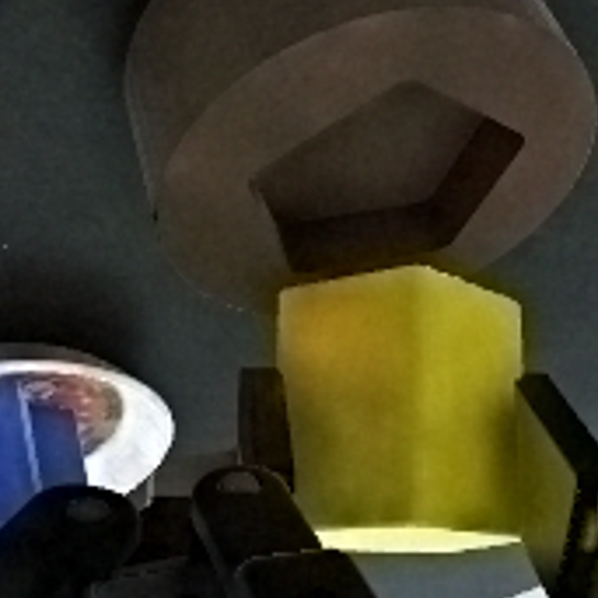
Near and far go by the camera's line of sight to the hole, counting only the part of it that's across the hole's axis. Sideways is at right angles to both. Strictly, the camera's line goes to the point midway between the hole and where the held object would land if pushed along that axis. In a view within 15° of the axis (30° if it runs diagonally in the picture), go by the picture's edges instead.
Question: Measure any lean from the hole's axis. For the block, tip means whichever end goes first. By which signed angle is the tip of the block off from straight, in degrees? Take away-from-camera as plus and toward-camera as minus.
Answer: -10°

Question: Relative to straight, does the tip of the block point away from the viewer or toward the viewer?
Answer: toward

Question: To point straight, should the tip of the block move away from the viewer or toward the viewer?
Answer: away

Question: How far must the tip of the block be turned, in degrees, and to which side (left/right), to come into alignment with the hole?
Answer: 19 degrees, left

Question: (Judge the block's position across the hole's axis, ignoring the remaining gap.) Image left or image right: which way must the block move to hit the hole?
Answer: Image right

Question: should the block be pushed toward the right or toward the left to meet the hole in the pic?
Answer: toward the right

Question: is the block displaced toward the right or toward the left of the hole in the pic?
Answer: toward the left

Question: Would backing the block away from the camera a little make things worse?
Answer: Yes
